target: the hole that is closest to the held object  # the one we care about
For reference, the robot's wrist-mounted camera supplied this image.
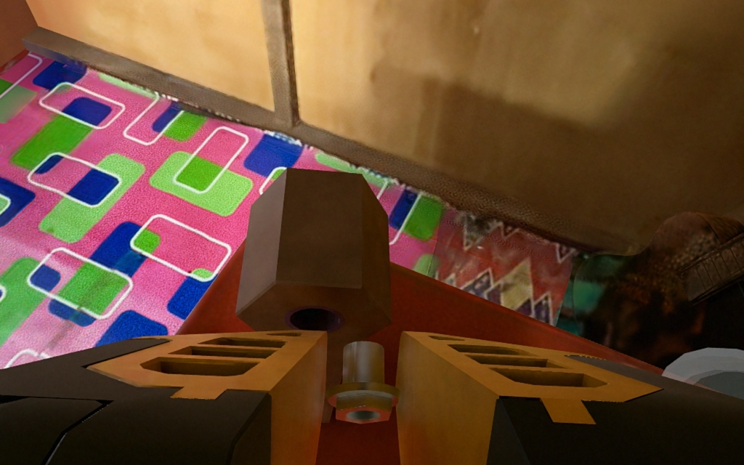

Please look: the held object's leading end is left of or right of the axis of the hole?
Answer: right

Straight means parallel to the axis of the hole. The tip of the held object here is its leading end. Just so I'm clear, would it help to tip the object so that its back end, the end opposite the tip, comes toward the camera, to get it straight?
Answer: Yes

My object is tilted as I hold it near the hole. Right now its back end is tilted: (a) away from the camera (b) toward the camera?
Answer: a

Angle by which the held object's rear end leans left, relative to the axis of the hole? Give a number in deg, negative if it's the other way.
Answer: 0.4

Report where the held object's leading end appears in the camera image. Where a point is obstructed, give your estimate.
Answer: x=363, y=349

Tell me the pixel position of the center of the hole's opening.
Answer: x=314, y=320

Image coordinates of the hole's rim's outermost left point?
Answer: x=289, y=319

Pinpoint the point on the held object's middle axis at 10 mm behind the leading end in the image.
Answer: x=363, y=399

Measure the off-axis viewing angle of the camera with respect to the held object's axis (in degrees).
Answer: 68.2

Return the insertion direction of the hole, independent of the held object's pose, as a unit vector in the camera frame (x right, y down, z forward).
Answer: [-0.01, -0.81, 0.59]

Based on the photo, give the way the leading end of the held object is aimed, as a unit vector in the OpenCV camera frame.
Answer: [0.00, -0.84, 0.55]

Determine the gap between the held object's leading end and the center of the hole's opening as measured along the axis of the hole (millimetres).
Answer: 6.1

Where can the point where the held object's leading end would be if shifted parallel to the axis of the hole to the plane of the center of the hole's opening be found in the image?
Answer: x=363, y=321

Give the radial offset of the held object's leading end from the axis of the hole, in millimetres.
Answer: 9.9
